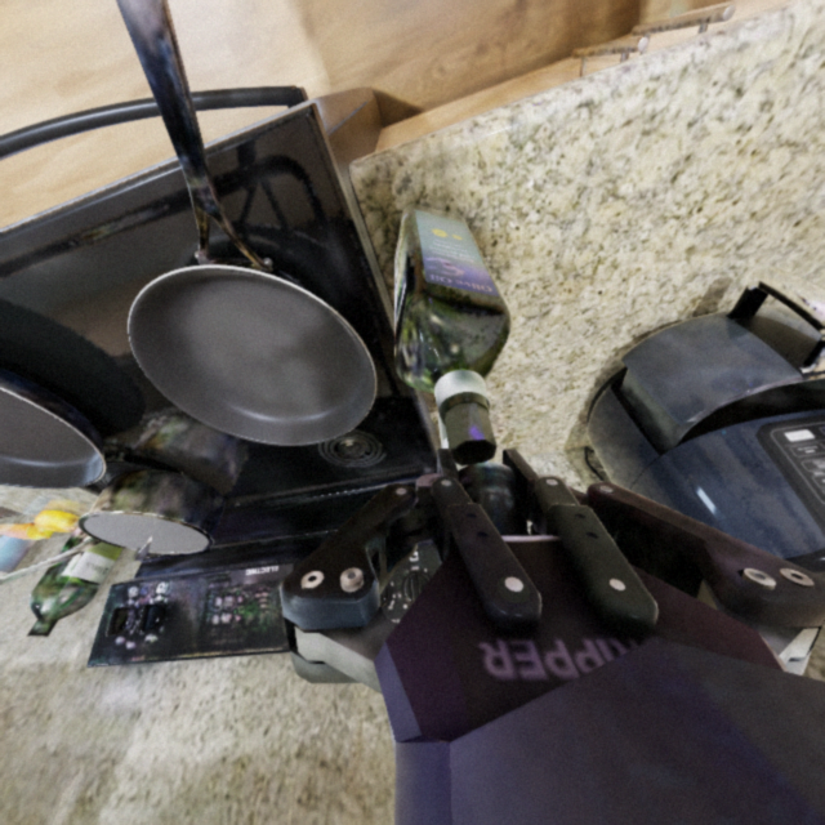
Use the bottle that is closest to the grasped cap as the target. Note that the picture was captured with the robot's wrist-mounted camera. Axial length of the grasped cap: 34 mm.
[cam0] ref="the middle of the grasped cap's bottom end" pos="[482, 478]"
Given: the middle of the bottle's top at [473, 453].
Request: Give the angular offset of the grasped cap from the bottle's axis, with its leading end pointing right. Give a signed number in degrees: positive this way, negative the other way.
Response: 2

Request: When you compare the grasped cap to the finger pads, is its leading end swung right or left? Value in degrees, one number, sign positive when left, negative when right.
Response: 0

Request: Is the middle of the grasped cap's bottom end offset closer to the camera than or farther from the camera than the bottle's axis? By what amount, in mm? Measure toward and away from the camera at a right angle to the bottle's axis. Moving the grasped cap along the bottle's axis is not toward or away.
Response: farther, 2.9 mm
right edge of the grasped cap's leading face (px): [514, 474]
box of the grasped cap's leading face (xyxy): [452, 462, 514, 493]
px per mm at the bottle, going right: 1.9
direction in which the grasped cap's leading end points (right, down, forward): [0.00, -0.74, 0.67]
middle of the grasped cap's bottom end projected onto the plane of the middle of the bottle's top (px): [477, 455]
